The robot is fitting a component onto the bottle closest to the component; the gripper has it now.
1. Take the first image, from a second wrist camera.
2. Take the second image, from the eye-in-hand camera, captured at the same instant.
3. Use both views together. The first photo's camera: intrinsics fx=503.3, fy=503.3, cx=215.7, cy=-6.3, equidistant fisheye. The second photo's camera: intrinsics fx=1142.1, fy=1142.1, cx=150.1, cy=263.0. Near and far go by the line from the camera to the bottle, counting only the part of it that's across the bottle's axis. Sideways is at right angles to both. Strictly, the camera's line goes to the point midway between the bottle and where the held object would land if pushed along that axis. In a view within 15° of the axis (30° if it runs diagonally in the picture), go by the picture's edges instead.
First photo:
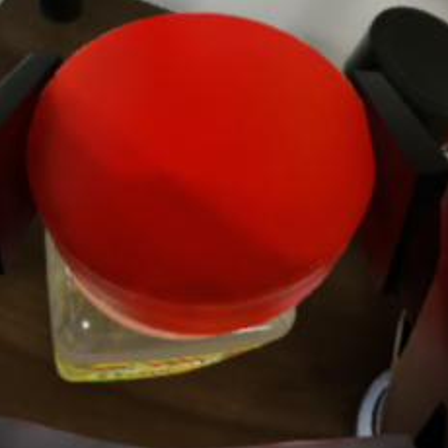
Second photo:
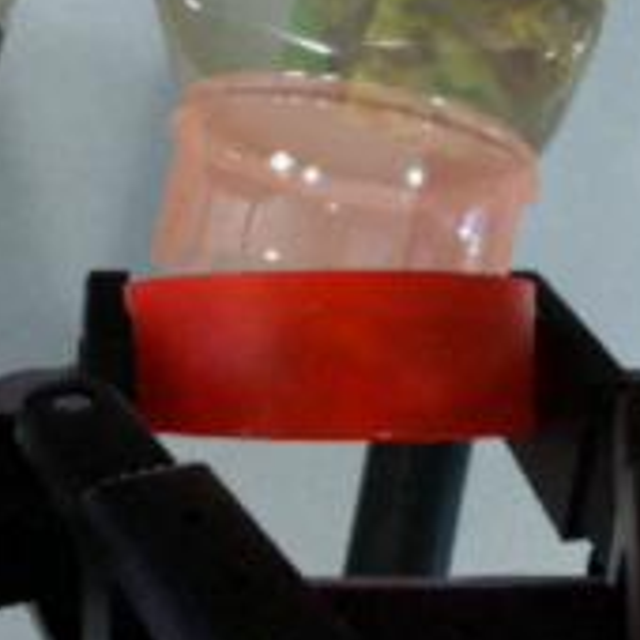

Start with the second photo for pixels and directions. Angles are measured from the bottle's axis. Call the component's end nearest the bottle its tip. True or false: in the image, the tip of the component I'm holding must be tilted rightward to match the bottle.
True

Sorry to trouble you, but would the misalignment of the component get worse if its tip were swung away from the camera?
No
